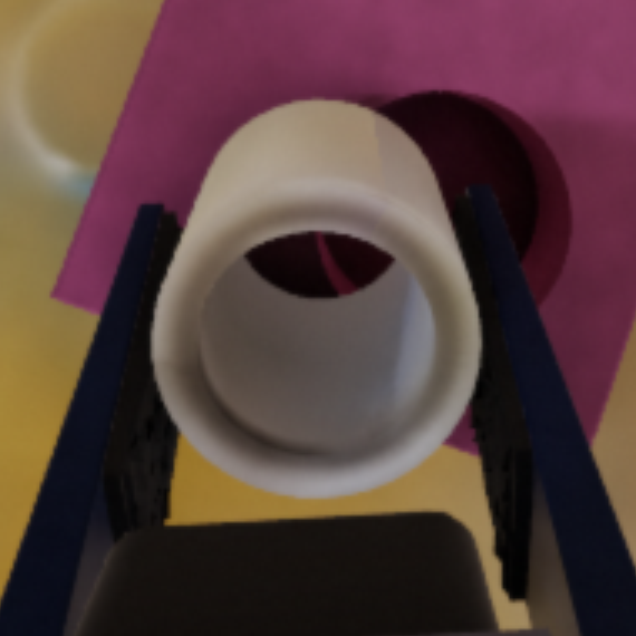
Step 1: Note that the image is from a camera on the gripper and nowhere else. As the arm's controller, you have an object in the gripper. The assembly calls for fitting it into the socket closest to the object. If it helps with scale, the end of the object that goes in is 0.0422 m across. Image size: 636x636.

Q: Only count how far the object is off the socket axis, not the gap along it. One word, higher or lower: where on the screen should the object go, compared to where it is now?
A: lower
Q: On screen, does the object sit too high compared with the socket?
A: Yes
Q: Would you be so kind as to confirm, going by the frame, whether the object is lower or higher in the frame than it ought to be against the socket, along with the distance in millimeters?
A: Higher, 1 mm
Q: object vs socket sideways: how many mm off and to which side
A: 22 mm, left
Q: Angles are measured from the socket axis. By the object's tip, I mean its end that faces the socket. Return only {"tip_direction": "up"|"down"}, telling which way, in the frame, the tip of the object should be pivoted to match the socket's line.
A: {"tip_direction": "down"}
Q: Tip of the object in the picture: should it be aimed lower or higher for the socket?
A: lower
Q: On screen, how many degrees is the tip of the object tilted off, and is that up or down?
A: 13°, up
